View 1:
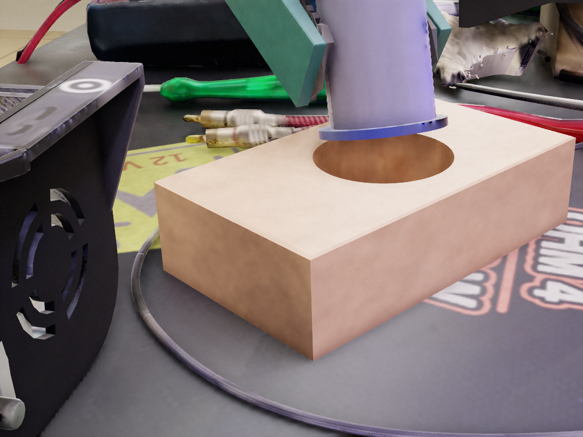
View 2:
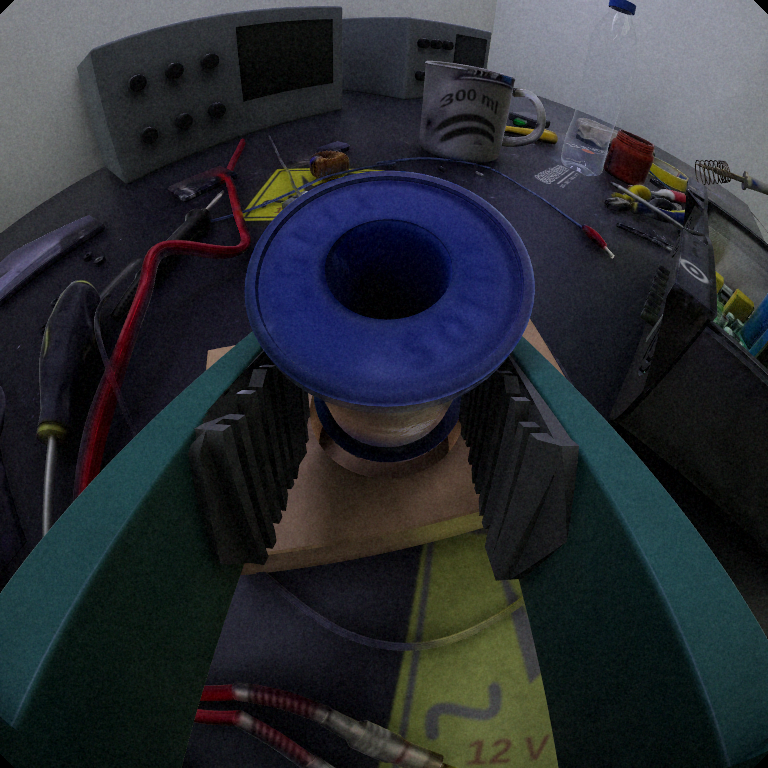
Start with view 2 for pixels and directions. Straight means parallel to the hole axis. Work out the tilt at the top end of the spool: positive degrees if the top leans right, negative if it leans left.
-2°

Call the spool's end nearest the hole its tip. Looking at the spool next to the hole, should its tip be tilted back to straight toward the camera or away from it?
Its tip should be tilted back toward the camera.
